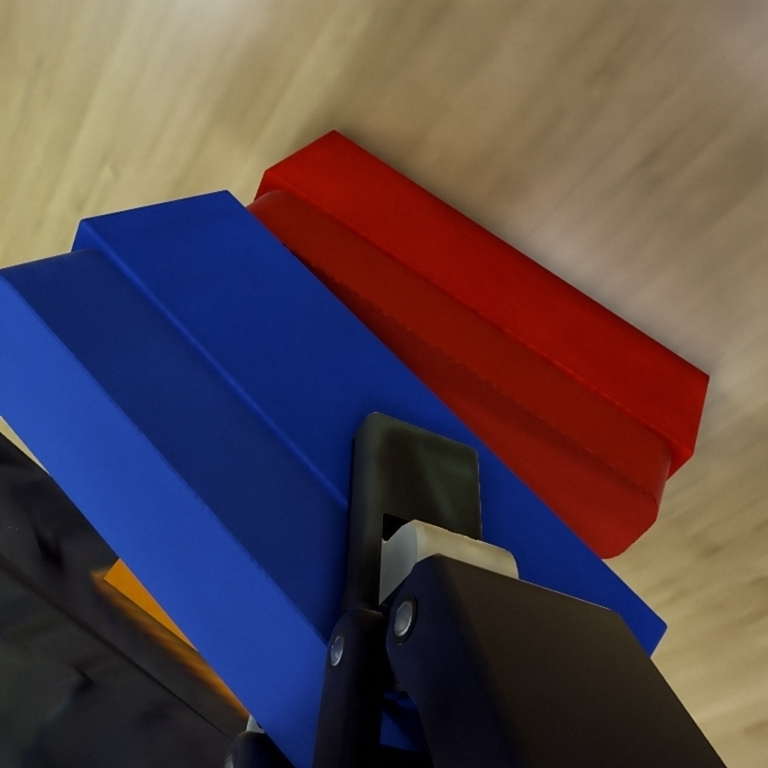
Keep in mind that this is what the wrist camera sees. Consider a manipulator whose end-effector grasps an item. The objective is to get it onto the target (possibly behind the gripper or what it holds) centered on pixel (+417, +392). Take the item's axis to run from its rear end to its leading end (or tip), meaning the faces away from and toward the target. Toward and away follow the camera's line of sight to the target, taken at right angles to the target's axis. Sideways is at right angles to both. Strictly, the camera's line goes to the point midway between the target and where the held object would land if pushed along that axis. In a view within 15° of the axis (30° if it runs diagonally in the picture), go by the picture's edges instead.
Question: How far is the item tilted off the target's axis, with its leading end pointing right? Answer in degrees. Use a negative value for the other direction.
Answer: 14
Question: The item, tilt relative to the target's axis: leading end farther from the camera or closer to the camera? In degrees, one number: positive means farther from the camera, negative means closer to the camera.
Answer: 2
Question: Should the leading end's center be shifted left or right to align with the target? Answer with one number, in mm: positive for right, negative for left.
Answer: -1.4
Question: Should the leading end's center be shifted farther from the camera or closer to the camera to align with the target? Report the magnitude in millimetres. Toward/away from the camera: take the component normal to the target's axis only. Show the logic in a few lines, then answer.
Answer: Leading end at (393, 436), target at (417, 392)
Gap along the axis ≈ 23.8 mm
Pushed straight on, it lands at (434, 380)
Its miss has a component of 19.7 px closer to the camera
Scale that way ≈ 3.33 px/mm
Offset = 19.7 / 3.33 = 5.9 mm
=> farther, 5.9 mm
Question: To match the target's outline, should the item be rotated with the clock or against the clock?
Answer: against
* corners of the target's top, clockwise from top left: (223, 202), (675, 506), (602, 573), (192, 293)
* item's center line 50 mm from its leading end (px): (225, 545)
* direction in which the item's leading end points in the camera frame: [0.57, -0.32, 0.76]
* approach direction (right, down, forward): [0.40, -0.50, 0.77]
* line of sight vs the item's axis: 42°
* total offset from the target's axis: 6.1 mm
